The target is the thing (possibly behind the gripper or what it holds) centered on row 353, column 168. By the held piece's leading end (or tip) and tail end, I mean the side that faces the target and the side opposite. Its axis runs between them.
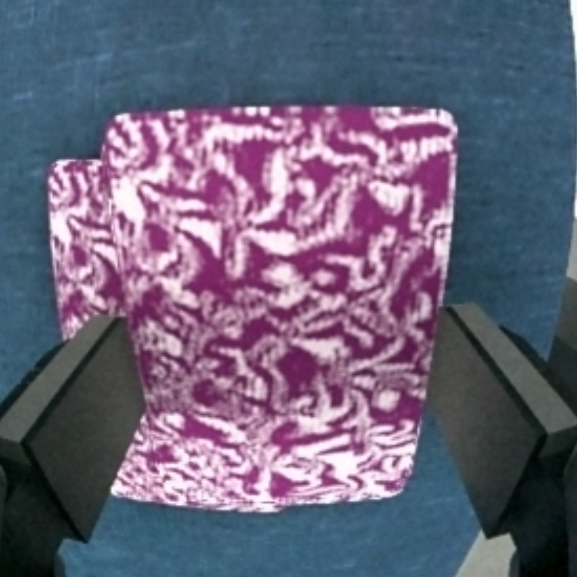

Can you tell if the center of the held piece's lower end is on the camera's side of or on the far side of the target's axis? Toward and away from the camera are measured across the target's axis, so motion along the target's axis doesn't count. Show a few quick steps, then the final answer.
Leading end at [284, 353], target at [168, 353]
Gap along the axis ≈ 12.9 mm
Pushed straight on, it lands at [284, 326]
Its miss has a component of 59.9 px towards the camera
Scale that way ≈ 3.83 px/mm
Offset = 59.9 / 3.83 = 15.6 mm
So: Camera's side
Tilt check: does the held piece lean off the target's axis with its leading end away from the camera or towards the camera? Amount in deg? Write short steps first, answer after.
If it were straight, the held piece would be seen about 29° from end-on
It's seen about 34° from end-on
Its tail end leans 34 - 29 = 5° away from the camera, so its leading end points towards the camera
So: 5° towards
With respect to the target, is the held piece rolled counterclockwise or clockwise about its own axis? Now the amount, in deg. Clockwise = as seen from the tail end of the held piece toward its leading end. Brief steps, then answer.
Across its leading end, its midline runs from [131, 350] to [437, 343]
Matched to the target, that would run from [129, 341] to [435, 352]
So it's rolled about 4° counterclockwise
So: 4° counterclockwise
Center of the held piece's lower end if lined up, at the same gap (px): [152, 381]
